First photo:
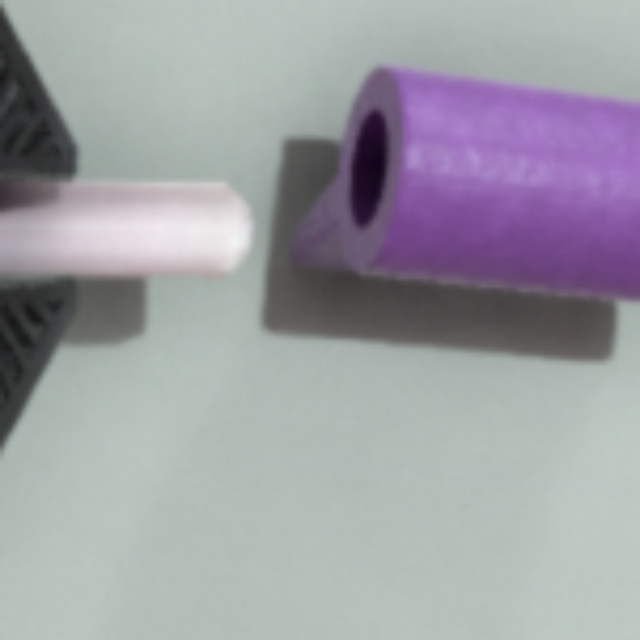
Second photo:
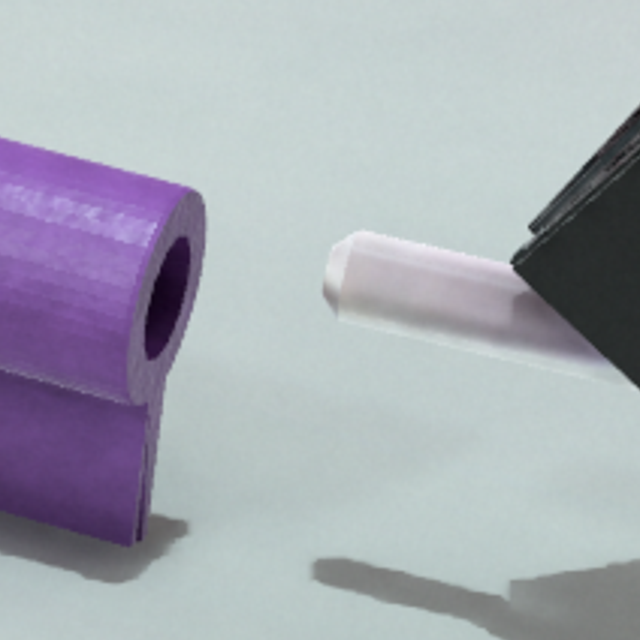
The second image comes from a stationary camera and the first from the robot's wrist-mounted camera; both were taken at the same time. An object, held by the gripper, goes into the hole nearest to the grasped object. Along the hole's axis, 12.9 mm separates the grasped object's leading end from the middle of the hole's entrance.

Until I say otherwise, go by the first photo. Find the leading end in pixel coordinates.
[245, 230]
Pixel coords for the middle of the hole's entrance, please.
[368, 168]
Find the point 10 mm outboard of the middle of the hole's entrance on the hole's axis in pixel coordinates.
[271, 156]
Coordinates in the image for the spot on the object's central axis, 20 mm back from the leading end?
[31, 228]
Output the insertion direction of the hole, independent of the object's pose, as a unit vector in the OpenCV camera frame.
[0.90, 0.11, 0.42]
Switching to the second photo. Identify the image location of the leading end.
[329, 270]
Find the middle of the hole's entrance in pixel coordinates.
[167, 298]
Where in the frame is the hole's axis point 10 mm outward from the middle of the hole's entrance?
[268, 325]
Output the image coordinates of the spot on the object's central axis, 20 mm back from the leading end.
[536, 318]
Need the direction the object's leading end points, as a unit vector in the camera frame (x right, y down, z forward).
[-0.96, -0.22, 0.16]
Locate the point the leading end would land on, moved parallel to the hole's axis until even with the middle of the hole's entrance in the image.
[201, 236]
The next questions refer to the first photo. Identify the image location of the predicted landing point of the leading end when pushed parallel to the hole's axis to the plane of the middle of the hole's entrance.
[373, 245]
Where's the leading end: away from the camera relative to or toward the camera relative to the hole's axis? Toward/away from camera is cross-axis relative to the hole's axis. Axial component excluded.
toward
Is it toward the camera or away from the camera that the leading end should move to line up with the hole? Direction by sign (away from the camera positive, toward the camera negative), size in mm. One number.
4.7
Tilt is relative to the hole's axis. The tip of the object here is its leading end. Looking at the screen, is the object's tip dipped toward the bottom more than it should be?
No
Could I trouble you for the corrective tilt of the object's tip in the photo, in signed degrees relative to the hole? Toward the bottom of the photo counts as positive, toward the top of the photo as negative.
+6°
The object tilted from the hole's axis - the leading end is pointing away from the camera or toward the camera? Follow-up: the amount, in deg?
away, 1°
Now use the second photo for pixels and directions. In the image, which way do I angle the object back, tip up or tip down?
Tip up
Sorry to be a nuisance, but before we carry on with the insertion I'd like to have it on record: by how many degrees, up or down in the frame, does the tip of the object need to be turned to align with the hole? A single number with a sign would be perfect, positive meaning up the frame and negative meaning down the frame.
+2°
